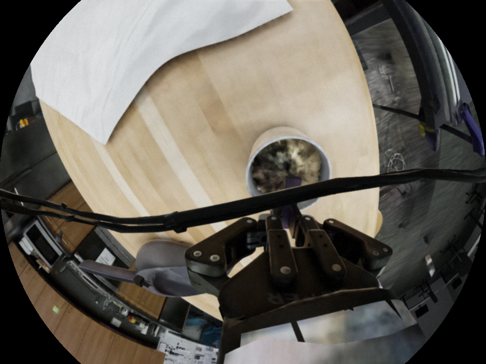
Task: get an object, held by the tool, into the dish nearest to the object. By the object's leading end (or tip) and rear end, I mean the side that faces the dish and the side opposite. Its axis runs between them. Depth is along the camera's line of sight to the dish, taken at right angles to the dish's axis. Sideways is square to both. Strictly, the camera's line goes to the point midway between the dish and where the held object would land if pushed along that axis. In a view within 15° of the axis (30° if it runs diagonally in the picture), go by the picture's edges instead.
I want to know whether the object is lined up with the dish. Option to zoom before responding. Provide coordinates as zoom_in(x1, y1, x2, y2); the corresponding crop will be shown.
zoom_in(220, 110, 410, 300)
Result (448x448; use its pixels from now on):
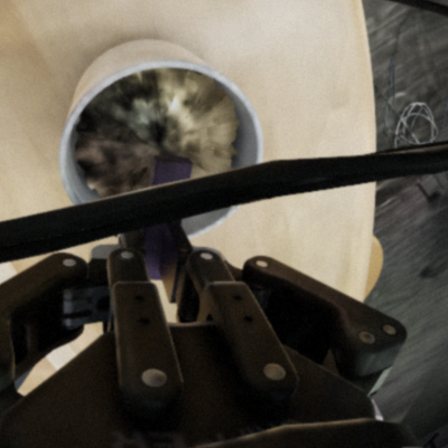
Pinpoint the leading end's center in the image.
(160, 217)
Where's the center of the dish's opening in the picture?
(164, 164)
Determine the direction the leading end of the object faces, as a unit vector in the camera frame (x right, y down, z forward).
[0.09, -0.37, 0.93]
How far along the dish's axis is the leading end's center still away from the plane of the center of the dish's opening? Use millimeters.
5.3 mm
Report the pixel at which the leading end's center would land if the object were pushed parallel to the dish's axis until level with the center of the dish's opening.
(159, 210)
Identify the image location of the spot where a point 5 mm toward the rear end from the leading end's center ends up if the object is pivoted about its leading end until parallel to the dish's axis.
(162, 224)
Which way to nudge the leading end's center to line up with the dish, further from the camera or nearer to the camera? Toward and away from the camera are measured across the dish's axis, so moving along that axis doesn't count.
nearer
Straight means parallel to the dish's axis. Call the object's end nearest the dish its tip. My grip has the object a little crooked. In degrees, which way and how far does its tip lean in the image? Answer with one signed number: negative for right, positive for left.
2°
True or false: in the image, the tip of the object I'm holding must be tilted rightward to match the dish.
True
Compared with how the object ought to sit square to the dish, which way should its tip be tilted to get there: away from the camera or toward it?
Toward it
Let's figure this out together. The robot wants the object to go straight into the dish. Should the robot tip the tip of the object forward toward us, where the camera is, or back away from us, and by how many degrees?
Forward toward us, 7 degrees.
